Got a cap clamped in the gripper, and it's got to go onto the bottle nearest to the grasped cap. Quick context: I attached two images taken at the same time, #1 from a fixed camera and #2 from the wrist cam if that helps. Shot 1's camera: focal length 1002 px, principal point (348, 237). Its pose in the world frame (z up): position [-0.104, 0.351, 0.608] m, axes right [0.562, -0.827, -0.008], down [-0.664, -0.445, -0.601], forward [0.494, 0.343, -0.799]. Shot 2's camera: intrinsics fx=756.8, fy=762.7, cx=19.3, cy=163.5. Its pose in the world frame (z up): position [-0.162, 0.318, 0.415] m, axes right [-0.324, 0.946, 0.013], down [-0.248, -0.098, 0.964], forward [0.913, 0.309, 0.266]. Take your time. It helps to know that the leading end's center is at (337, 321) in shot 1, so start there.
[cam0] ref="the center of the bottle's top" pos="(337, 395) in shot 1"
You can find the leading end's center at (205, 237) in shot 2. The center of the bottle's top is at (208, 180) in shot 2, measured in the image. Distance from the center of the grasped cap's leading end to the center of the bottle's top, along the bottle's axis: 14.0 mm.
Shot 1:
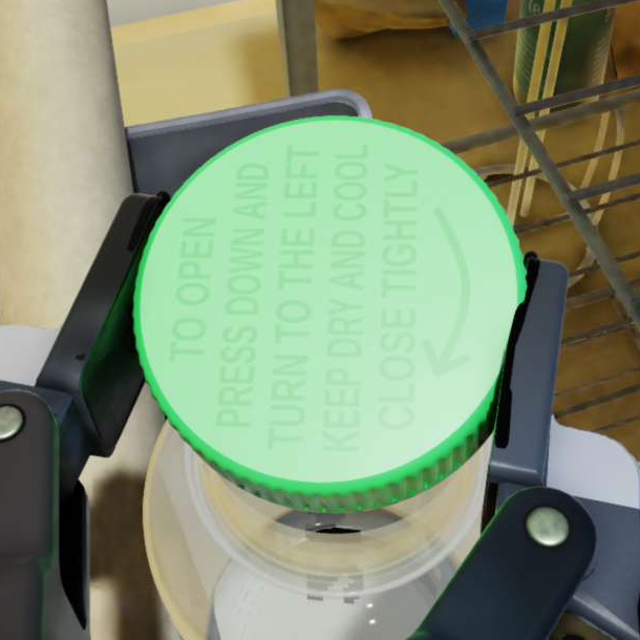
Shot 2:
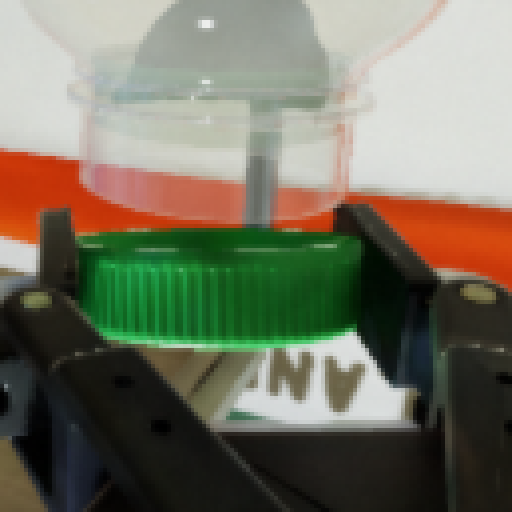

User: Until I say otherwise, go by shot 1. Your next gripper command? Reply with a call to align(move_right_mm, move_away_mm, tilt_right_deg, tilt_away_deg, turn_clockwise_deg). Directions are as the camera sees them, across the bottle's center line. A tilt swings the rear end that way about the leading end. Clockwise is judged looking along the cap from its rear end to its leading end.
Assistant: align(-0.3, -5.8, 5, 16, 0)
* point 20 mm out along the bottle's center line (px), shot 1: (335, 333)
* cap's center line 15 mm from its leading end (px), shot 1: (327, 293)
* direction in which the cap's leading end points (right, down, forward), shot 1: [0.09, 0.36, 0.93]
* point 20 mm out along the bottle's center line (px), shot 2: (203, 275)
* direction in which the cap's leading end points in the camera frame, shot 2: [-0.02, -1.00, 0.02]
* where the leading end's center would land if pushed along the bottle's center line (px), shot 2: (208, 172)
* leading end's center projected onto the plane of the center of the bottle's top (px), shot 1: (339, 365)
